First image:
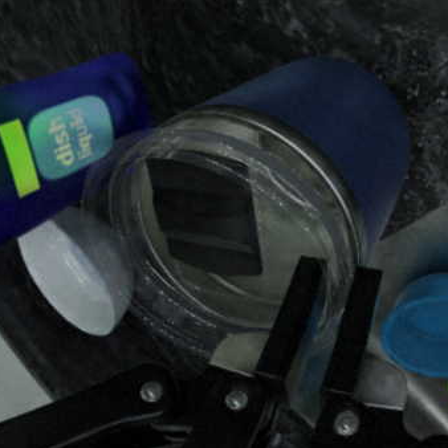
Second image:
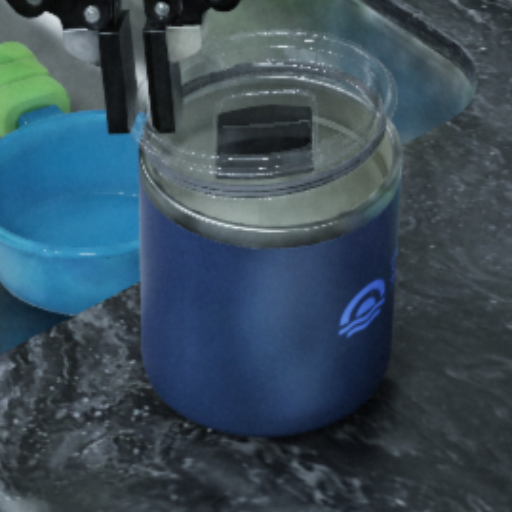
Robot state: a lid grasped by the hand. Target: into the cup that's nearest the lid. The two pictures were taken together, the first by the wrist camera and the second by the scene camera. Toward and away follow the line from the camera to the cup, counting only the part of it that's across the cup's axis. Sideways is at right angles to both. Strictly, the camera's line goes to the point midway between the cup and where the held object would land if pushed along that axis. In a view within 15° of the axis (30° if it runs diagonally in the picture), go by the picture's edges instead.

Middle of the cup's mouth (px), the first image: (230, 238)
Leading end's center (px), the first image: (222, 240)
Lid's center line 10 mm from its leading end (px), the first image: (208, 259)
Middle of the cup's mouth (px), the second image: (271, 147)
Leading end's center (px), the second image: (266, 137)
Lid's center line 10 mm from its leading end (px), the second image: (264, 112)
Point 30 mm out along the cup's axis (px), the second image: (273, 76)
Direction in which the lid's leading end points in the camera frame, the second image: [0.00, 0.86, 0.50]
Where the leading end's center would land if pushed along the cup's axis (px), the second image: (266, 153)
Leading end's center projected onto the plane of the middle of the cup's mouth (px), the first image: (233, 230)
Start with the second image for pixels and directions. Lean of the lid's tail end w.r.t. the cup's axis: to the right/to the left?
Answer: Left
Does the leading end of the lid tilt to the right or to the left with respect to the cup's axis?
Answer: Right
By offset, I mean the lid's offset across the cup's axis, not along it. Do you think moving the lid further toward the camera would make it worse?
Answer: Yes
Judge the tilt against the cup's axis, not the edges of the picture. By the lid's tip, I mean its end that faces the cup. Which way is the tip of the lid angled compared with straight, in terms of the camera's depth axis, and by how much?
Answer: Toward the camera, 5.5°
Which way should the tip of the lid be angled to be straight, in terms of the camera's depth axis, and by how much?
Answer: Away from the camera, 5.5°
